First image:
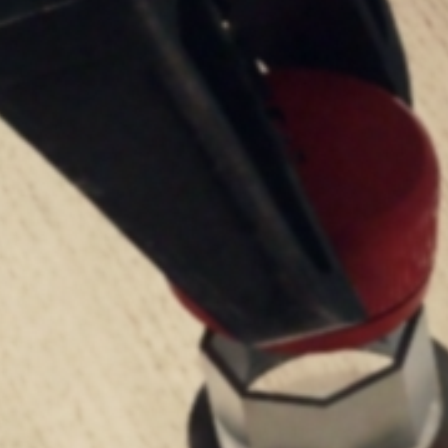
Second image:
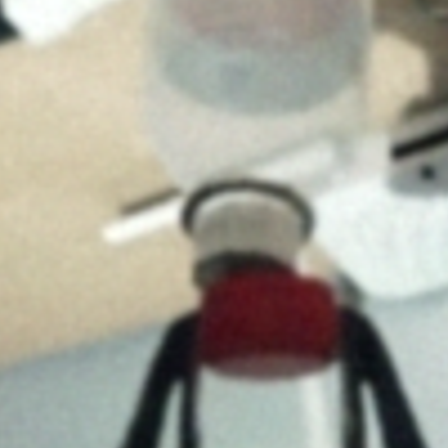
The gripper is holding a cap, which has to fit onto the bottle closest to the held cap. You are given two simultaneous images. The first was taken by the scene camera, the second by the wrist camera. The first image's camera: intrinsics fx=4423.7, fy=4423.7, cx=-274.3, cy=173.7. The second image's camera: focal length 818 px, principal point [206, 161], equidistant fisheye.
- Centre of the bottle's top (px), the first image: [310, 325]
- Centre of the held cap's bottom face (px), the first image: [295, 257]
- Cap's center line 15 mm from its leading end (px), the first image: [304, 160]
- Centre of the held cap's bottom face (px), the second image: [267, 295]
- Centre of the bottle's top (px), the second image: [244, 279]
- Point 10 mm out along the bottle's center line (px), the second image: [242, 317]
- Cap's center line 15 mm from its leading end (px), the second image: [269, 360]
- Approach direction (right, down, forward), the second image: [0.08, -0.78, 0.62]
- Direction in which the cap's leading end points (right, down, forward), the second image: [0.00, -0.89, 0.46]
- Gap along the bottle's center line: 5.1 mm
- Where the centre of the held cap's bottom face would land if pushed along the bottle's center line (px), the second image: [268, 275]
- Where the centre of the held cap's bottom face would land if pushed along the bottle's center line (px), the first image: [302, 289]
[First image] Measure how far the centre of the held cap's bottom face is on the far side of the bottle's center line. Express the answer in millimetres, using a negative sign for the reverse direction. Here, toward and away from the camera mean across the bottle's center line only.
5.9
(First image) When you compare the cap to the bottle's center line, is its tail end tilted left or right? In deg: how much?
Right, 12°
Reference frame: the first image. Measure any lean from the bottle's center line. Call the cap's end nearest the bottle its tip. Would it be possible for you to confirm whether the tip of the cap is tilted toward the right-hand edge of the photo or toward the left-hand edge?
It is tilted toward the left-hand edge.
